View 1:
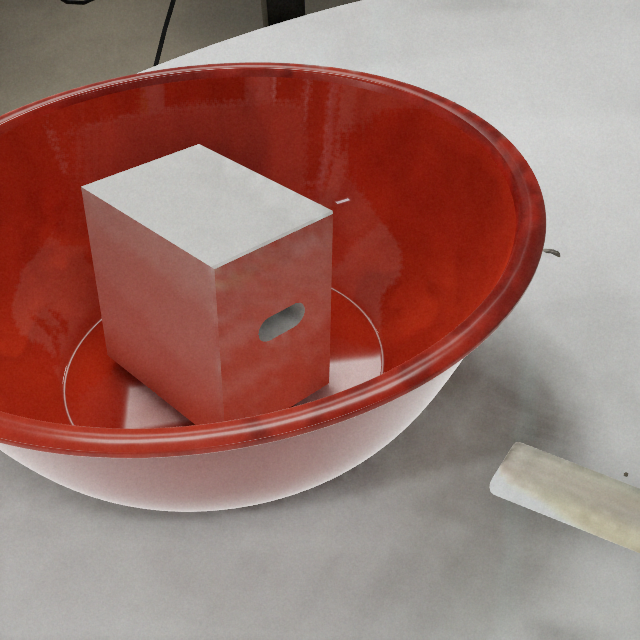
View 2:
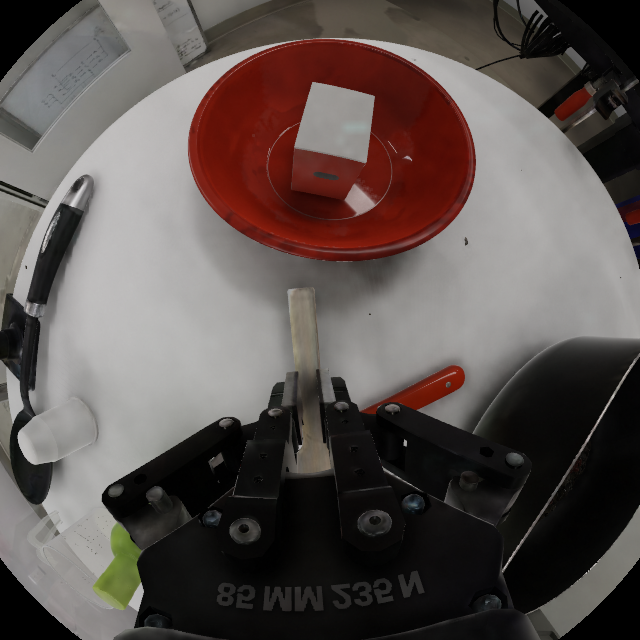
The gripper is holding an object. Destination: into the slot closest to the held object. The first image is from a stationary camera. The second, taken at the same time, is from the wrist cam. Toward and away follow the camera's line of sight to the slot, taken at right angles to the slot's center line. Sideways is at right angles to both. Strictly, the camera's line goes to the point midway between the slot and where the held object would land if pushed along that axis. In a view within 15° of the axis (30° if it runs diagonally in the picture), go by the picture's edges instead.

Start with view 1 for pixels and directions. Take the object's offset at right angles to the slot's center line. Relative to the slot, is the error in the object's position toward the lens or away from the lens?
Toward the lens
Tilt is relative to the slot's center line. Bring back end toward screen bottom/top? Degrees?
Toward screen bottom, 11°
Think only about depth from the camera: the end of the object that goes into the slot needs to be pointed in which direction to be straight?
Away from the camera
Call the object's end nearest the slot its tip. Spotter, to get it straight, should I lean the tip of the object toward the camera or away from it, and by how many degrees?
Away from the camera, 9°
